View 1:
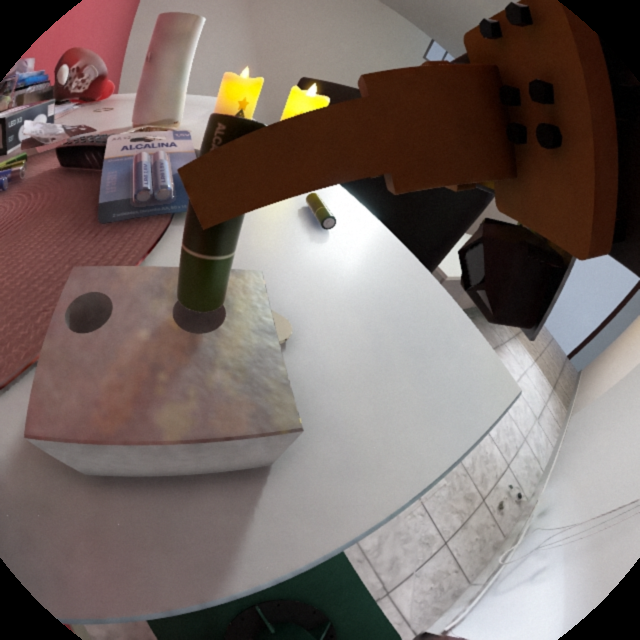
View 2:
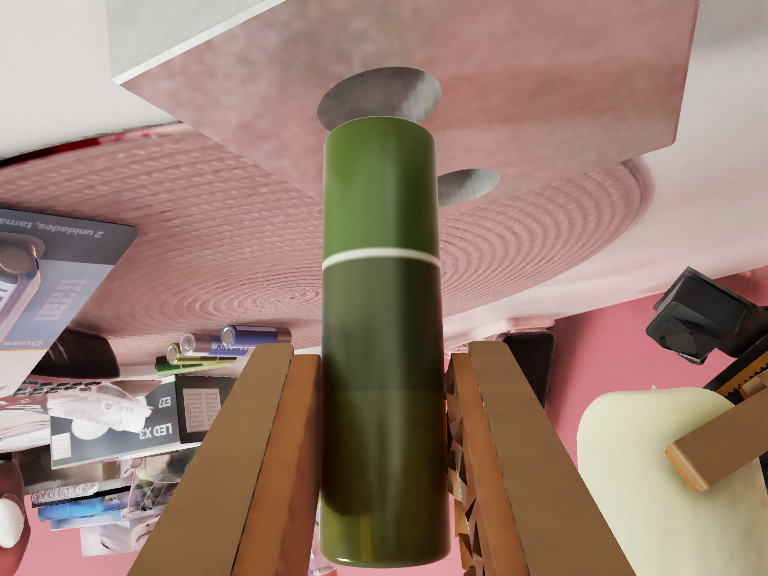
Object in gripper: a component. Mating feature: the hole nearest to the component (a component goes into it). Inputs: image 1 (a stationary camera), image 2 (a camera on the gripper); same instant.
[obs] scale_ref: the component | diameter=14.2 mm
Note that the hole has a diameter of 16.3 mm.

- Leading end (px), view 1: [200, 301]
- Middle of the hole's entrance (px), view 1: [199, 311]
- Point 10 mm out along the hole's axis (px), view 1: [200, 286]
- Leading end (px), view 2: [379, 132]
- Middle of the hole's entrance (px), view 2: [379, 106]
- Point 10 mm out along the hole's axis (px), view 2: [393, 176]
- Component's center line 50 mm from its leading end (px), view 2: [385, 555]
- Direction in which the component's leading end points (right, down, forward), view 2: [-0.01, -0.97, 0.24]
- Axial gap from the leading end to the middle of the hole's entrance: 3.7 mm
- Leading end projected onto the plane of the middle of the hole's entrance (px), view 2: [374, 107]
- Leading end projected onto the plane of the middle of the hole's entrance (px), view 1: [199, 310]

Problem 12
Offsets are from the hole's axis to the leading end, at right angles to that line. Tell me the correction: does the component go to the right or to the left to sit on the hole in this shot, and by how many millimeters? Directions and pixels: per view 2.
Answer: To the right, 0.7 millimeters

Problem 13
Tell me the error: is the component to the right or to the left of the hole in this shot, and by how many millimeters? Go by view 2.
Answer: To the left, 0.7 millimeters

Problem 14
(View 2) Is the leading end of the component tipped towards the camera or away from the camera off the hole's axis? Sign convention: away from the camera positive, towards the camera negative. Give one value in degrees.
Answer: +1

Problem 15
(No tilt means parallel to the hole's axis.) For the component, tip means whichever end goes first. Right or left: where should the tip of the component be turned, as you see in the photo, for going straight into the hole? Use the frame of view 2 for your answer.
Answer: left

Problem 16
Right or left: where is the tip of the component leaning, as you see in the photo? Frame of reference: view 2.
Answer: right

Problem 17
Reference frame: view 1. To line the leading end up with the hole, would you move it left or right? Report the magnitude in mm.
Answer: Left, 0.2 mm
